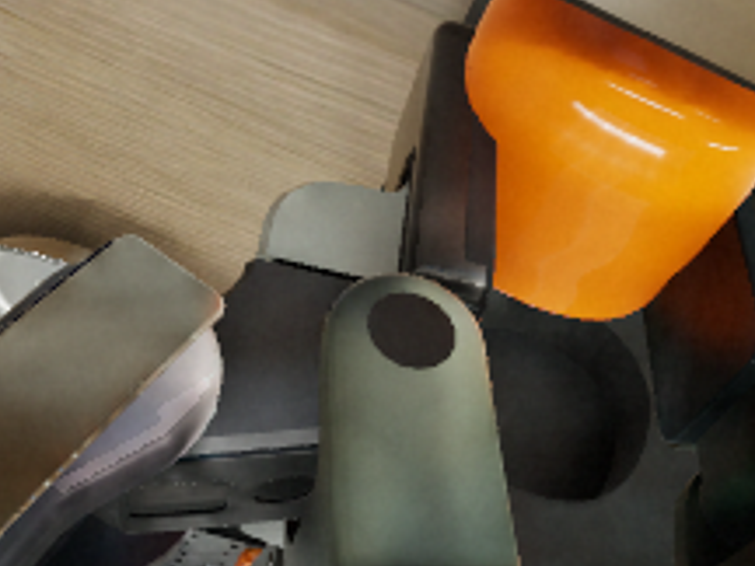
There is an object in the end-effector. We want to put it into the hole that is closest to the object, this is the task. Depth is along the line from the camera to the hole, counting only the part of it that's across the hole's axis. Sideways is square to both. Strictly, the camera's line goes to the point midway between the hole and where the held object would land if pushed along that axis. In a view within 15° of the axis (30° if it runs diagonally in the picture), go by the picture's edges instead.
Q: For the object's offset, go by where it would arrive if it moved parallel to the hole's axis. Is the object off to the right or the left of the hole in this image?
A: The left
